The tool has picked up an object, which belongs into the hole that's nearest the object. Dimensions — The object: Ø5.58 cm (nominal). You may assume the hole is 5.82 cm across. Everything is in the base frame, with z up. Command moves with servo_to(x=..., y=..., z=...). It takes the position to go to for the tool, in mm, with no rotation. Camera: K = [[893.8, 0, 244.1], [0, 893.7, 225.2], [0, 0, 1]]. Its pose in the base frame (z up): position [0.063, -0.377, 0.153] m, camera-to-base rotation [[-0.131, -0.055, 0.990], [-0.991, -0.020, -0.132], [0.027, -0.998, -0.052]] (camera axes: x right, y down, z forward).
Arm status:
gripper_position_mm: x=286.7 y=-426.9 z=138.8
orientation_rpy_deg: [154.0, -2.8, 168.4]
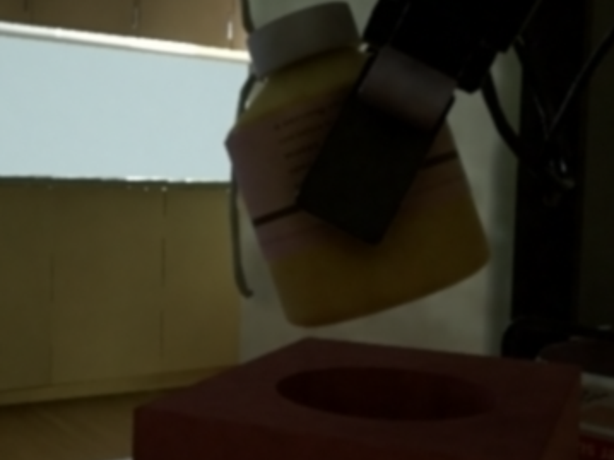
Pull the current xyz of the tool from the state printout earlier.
x=286.7 y=-426.9 z=138.8
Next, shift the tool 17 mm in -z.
servo_to(x=286.7, y=-426.9, z=121.8)
